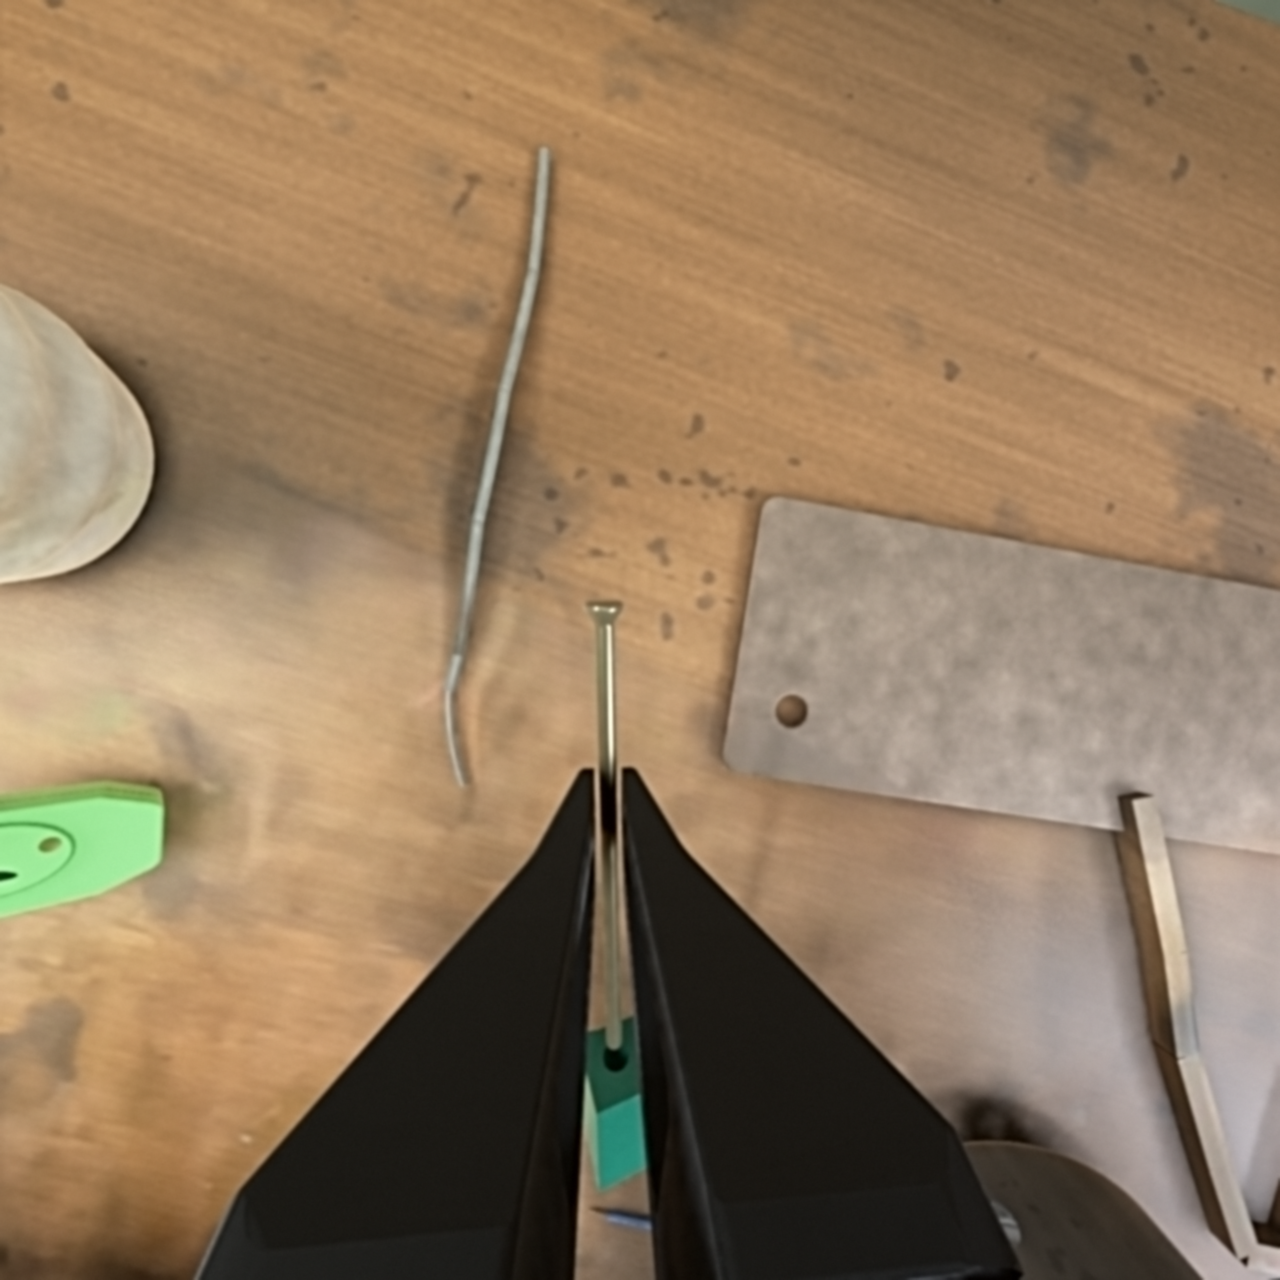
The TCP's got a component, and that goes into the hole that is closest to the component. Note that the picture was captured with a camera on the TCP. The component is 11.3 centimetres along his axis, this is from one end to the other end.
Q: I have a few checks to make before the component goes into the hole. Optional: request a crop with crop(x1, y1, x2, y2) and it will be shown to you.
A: crop(510, 910, 700, 1100)
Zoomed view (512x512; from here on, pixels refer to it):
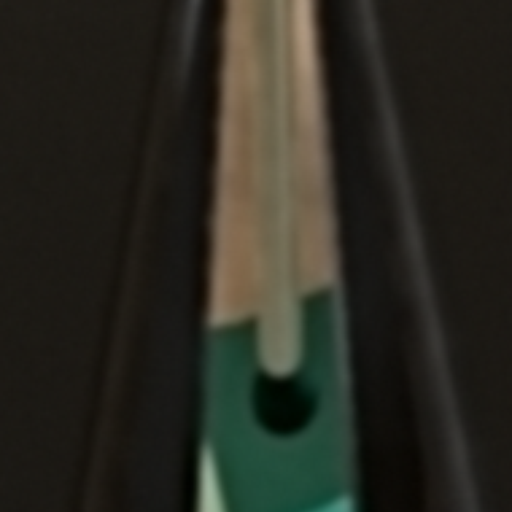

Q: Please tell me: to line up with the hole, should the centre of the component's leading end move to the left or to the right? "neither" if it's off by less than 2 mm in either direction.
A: neither

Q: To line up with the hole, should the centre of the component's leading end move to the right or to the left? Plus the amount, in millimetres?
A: 0 mm

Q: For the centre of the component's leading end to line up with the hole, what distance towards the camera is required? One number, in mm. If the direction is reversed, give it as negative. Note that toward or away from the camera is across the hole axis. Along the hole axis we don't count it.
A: -2

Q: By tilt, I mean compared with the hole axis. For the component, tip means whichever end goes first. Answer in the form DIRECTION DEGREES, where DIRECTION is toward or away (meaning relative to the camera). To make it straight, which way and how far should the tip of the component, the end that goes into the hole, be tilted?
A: away 2

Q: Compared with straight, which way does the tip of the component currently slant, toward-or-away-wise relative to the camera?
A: Toward the camera
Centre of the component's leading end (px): [280, 356]
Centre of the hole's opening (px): [285, 394]
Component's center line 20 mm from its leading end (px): [276, 186]
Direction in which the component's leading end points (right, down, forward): [0.01, 0.97, 0.23]
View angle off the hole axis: 33°
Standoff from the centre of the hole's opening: 8 mm
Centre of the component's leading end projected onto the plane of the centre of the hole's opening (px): [281, 414]
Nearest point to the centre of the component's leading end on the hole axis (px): [284, 337]
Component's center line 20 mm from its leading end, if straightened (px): [277, 195]
